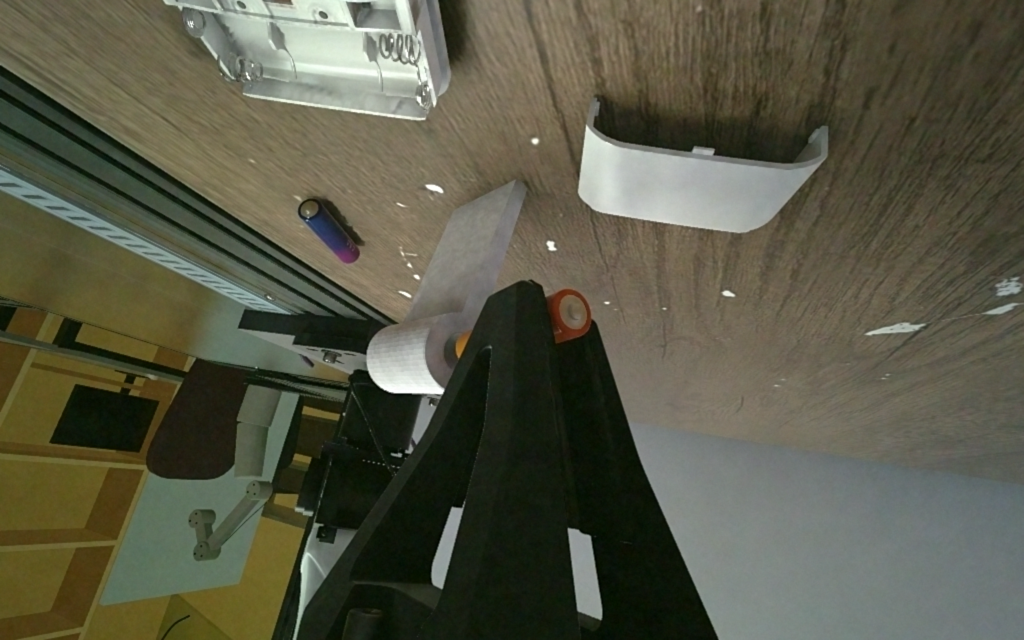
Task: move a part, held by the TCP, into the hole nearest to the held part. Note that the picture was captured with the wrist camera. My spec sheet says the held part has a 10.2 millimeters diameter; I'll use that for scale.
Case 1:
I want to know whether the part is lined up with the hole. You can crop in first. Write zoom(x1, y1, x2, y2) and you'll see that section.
zoom(420, 320, 520, 420)
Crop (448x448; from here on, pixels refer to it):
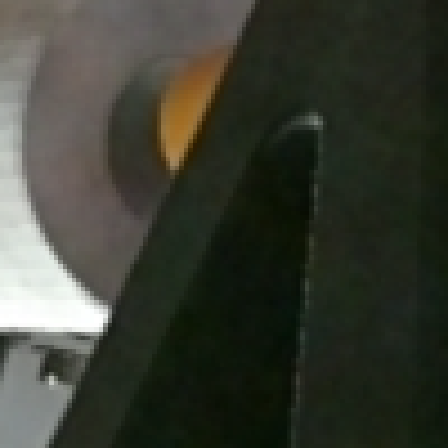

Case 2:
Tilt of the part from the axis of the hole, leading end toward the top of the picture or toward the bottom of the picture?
Down

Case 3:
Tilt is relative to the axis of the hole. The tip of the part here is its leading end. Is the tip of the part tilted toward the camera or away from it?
away
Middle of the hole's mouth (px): (181,146)
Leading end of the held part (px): (230,132)
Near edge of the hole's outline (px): (105,153)
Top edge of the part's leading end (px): (217,50)
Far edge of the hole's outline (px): (252,139)
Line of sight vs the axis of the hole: 33°
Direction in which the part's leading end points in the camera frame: [-0.54, 0.22, 0.81]
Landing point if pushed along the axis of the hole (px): (184,137)
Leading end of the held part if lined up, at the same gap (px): (227,142)
